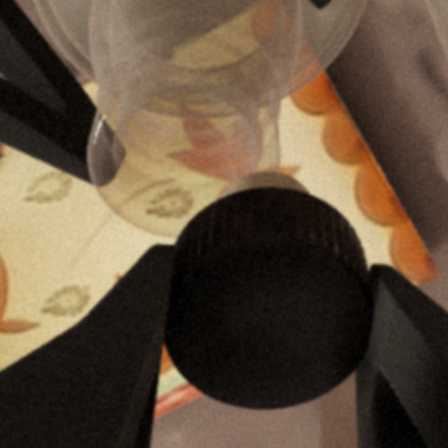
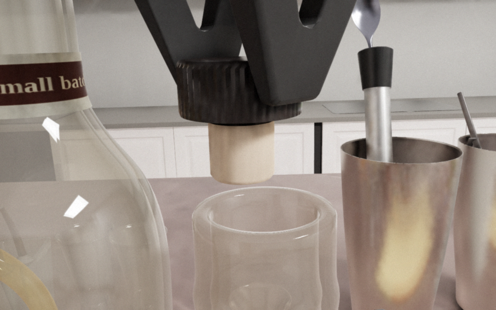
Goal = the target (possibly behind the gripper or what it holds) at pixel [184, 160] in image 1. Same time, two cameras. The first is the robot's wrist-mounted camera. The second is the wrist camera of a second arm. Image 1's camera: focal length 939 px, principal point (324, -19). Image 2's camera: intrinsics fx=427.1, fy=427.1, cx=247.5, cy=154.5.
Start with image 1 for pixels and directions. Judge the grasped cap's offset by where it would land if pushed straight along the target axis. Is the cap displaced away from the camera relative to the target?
Yes

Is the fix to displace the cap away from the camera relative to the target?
No

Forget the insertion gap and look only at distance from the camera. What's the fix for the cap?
Move it toward the camera.

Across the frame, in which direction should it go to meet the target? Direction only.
left

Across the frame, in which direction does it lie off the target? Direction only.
right
